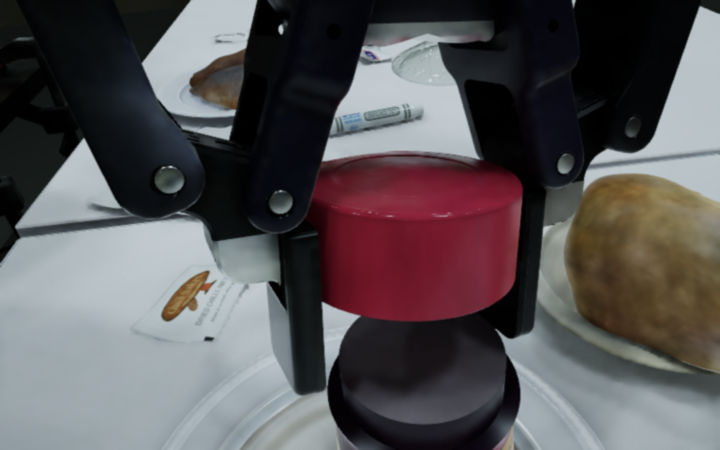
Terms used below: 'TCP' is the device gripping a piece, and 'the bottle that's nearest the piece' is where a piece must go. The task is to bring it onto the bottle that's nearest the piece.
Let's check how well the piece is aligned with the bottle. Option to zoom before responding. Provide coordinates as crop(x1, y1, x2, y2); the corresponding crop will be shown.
crop(180, 50, 580, 450)
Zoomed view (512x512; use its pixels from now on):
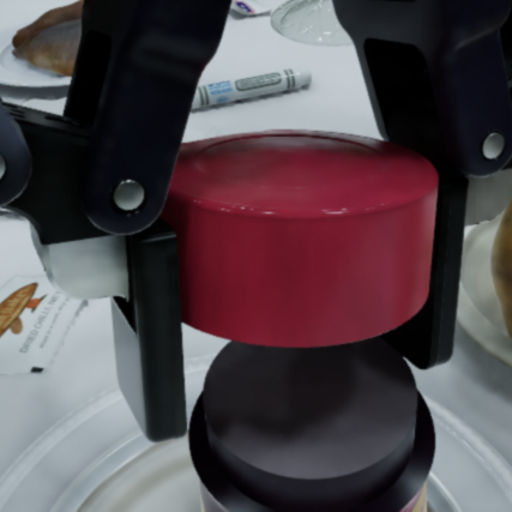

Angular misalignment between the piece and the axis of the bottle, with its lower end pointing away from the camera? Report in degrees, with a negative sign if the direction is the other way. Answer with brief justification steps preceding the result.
If it were straight, the piece would be seen about 51° from end-on
It's seen about 65° from end-on
Its rear end leans 65 - 51 = 14° further from the camera, so its lower end points nearer to the camera
Final answer: -14

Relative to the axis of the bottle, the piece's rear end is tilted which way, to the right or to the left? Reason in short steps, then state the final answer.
Lower end at (287, 276)
20 mm back along its center line: (289, 170)
If it were straight, that would be at (282, 182)
The difference has a component of 7.4 px to the right
At about 5.97 px/mm, that's 7.4 / 5.97 = 1.2 mm
Its rear end leans asin(1.2 / 20) = 3° that way, so its lower end points to the left
Final answer: right

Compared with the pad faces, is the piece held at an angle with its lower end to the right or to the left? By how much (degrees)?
0°

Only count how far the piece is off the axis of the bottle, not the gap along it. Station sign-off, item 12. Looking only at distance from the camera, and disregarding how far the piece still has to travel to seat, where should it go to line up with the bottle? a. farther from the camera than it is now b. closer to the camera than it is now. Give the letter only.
b

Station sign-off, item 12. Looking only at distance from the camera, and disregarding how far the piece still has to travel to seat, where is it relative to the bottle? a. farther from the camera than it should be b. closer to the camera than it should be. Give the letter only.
a

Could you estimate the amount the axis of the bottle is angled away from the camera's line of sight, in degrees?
42°

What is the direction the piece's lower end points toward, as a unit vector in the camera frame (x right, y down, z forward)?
[0.01, 0.93, 0.36]

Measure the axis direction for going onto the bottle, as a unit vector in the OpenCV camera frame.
[0.08, 0.82, 0.57]

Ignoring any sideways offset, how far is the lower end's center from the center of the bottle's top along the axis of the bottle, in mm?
25.7 mm

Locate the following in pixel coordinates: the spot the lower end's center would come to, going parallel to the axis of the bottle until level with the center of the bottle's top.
(292, 375)

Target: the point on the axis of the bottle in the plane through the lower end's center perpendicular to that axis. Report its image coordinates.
(305, 287)
